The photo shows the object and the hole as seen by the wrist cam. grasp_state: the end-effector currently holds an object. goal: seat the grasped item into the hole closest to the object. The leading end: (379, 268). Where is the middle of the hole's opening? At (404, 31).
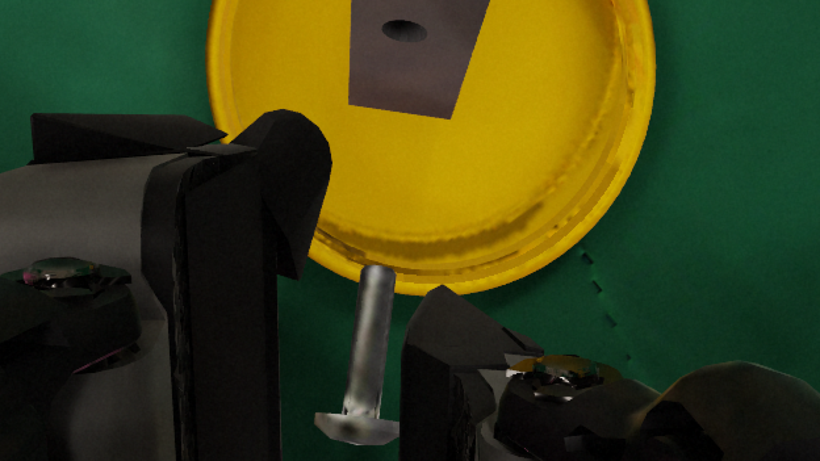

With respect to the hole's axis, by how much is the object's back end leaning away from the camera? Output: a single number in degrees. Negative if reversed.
1

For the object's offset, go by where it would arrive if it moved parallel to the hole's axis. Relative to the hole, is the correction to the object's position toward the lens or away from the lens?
Toward the lens

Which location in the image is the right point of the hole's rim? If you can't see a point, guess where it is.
(427, 34)

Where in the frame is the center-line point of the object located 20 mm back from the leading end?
(359, 419)

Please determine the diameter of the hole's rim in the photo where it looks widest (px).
46 px

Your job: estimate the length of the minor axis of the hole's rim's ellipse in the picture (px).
22 px

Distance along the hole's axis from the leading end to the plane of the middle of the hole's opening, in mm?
33.0 mm

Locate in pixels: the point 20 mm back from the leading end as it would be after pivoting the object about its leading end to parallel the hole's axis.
(360, 419)

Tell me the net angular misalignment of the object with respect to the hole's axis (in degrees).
1°
